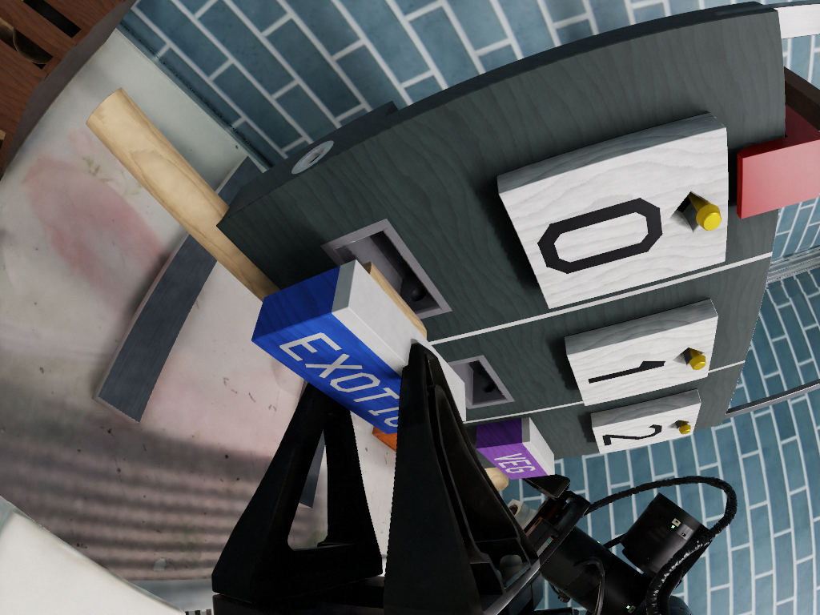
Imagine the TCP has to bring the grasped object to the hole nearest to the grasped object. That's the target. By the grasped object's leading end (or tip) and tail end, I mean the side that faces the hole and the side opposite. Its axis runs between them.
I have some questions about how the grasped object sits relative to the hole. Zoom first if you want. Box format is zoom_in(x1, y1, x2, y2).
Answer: zoom_in(240, 150, 490, 400)
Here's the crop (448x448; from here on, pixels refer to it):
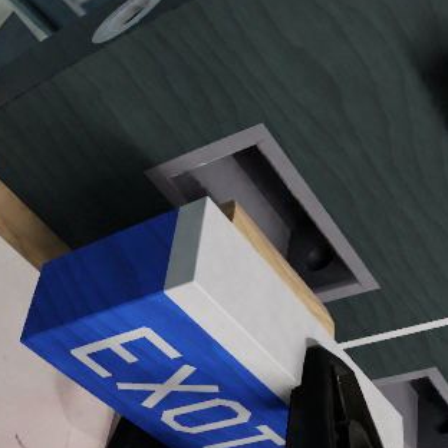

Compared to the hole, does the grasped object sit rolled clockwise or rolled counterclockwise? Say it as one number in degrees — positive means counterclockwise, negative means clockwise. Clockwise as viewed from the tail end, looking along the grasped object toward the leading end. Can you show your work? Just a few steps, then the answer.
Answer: Across its leading end, its midline runs from [218, 279] to [286, 257]
Matched to the hole, that would run from [218, 280] to [285, 256]
So it's rolled about 1° clockwise
Answer: -1

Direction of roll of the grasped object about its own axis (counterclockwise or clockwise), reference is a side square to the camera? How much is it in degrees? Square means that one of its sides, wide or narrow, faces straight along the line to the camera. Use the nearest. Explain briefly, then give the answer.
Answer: Across its leading end, its midline runs from [218, 279] to [286, 257]
Square to the camera, that would run from [211, 264] to [291, 272]
So it's rolled about 35° counterclockwise
Answer: Counterclockwise, 35°

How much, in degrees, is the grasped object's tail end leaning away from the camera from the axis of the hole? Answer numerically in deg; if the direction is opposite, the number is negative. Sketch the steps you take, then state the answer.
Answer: If it were straight, the grasped object would be seen about 50° from end-on
It's seen about 51° from end-on
Its tail end leans 51 - 50 = 1° farther from the camera, so its leading end points closer to the camera
Answer: 1

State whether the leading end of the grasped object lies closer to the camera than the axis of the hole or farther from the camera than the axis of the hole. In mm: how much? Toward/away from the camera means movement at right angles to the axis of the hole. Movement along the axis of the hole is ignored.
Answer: Farther, 3.3 mm

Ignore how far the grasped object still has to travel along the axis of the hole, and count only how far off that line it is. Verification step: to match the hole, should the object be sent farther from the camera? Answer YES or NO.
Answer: NO

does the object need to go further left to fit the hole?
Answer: no

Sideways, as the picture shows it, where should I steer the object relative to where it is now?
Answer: Further right

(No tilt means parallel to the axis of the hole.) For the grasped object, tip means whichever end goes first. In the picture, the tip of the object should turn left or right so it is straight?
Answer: right

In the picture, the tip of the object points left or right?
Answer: left
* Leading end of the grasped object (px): [251, 268]
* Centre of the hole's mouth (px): [268, 232]
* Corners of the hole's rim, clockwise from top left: [170, 178], [255, 144], [357, 281], [278, 302]
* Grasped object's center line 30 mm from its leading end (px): [239, 397]
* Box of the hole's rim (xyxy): [170, 144, 357, 302]
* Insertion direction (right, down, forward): [0.11, -0.76, 0.64]
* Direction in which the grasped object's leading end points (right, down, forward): [0.03, -0.78, 0.62]

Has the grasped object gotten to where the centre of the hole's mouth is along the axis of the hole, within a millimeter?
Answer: No
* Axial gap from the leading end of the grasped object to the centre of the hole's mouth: 7.7 mm
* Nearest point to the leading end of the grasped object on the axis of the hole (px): [262, 260]
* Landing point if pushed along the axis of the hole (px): [257, 240]
